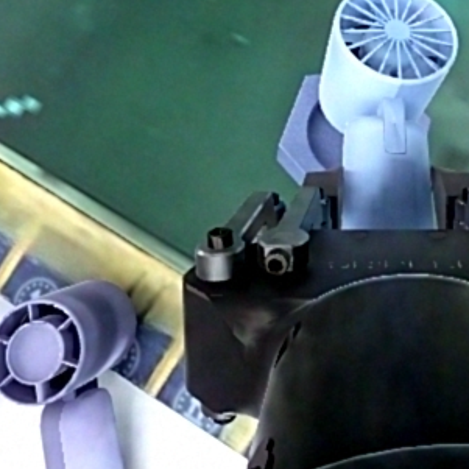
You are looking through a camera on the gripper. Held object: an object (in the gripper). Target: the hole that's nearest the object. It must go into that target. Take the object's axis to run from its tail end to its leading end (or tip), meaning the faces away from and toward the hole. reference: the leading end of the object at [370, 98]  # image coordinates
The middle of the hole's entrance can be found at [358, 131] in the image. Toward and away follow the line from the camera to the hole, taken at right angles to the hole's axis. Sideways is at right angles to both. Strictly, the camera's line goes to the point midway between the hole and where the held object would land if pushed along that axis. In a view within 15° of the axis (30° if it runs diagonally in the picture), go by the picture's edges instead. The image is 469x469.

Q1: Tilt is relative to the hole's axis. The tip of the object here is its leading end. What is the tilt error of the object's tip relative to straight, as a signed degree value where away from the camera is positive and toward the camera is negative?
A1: -8°
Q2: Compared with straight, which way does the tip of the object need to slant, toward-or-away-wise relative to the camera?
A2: Away from the camera
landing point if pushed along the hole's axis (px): [359, 121]
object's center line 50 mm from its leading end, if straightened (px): [392, 51]
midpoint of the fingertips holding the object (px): [386, 172]
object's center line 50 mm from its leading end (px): [394, 37]
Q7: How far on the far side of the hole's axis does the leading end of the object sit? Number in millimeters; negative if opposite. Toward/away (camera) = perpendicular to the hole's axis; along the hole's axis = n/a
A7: 5
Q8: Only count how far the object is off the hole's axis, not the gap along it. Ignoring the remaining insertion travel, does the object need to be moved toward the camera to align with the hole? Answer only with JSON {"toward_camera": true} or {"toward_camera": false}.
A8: {"toward_camera": true}
